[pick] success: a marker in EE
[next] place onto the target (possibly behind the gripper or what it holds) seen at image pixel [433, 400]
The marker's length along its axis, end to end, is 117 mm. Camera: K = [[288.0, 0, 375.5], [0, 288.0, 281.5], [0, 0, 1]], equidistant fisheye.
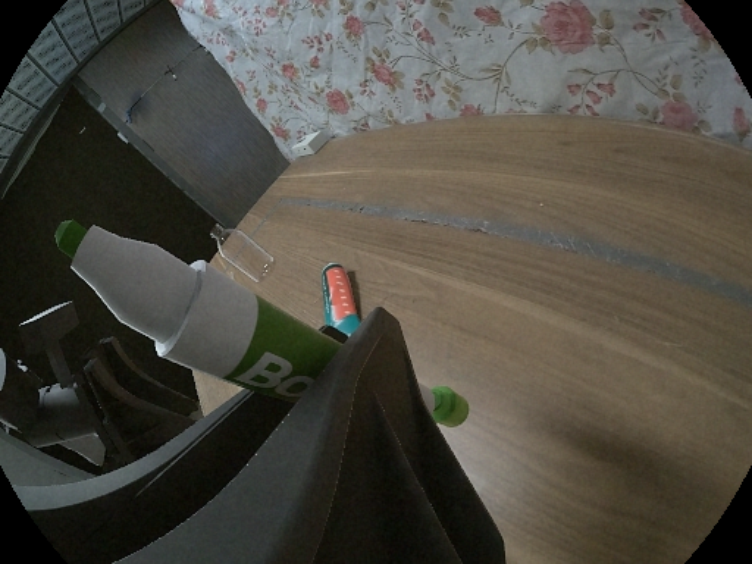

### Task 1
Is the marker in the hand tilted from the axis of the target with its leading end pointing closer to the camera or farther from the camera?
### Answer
farther

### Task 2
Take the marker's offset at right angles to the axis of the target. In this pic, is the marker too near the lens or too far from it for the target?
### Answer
Too far

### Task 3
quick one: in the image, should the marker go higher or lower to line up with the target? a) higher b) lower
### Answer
a

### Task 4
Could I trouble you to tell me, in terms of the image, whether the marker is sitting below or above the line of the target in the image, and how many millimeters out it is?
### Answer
Below, 5 mm
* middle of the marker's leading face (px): [415, 404]
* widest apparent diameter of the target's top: 25 px
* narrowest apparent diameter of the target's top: 22 px
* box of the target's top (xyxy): [421, 388, 445, 412]
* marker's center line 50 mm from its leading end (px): [334, 377]
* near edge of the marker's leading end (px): [433, 413]
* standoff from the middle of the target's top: 11 mm
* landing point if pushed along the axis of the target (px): [425, 409]
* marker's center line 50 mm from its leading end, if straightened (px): [333, 364]
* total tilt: 4°
